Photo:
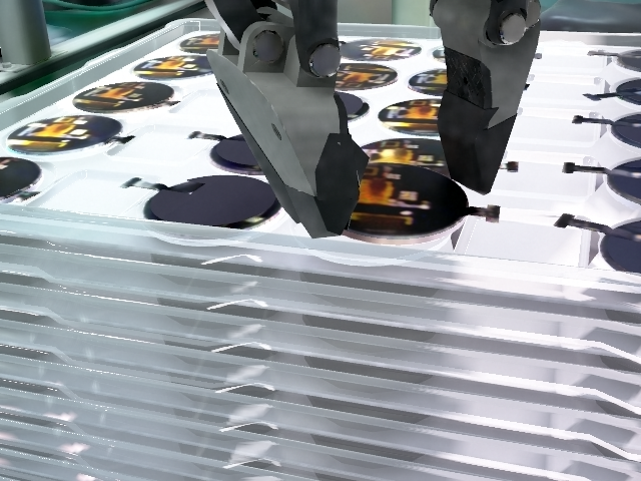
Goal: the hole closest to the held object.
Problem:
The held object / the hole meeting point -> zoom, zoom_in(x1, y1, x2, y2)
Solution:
zoom_in(250, 40, 640, 430)
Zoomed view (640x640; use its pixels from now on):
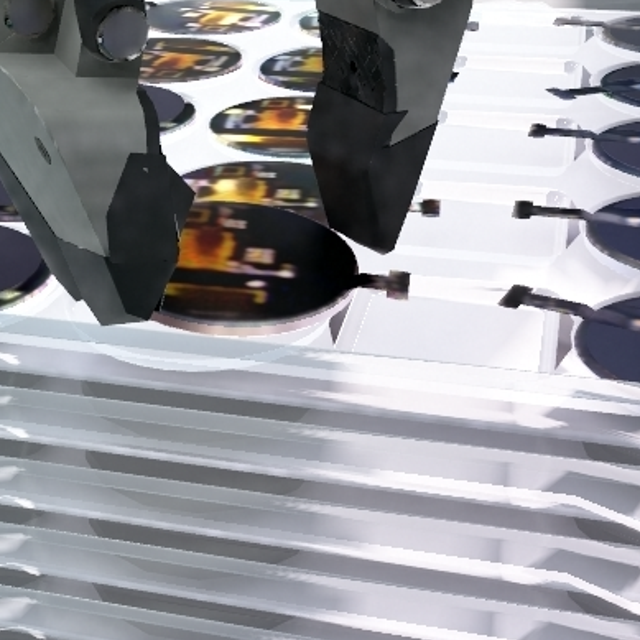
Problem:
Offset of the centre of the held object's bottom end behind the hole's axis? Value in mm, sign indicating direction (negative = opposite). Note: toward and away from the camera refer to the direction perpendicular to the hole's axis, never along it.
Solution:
-4.1
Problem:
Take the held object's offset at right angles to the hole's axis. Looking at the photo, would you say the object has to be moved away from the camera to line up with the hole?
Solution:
Yes
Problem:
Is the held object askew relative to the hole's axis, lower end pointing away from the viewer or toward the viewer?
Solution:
away
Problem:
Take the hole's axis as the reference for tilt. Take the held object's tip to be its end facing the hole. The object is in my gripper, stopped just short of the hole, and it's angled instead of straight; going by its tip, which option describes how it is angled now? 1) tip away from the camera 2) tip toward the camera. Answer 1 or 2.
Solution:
1
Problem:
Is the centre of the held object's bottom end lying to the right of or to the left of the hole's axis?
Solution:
right
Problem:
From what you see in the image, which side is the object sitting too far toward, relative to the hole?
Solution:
The right
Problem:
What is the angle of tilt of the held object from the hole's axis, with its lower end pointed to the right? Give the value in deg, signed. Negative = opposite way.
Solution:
-3
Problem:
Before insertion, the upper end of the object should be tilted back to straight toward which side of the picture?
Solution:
Left
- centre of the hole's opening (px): (199, 296)
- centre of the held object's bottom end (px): (228, 272)
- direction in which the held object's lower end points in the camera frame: [-0.01, 0.85, 0.52]
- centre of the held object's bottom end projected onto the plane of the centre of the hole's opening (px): (228, 305)
